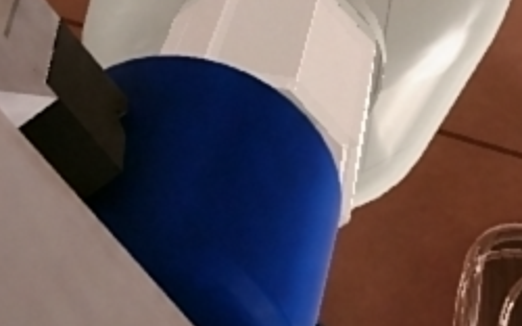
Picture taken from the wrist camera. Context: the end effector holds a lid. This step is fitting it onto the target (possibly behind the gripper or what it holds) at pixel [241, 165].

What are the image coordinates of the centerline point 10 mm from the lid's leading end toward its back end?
(168, 244)

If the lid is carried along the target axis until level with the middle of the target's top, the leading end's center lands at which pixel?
(201, 156)

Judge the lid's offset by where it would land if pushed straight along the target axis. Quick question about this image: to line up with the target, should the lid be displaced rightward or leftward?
It should be displaced rightward.

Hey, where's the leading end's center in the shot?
(194, 175)

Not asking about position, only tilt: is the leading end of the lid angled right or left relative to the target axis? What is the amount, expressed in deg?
1° right

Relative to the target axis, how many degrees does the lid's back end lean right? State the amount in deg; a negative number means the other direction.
-1

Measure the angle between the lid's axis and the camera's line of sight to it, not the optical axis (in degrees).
41

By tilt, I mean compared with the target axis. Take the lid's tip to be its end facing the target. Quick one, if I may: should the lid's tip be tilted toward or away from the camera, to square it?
Away

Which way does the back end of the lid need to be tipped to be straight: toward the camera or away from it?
The back end needs to be tipped toward the camera.

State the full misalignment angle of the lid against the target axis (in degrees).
4
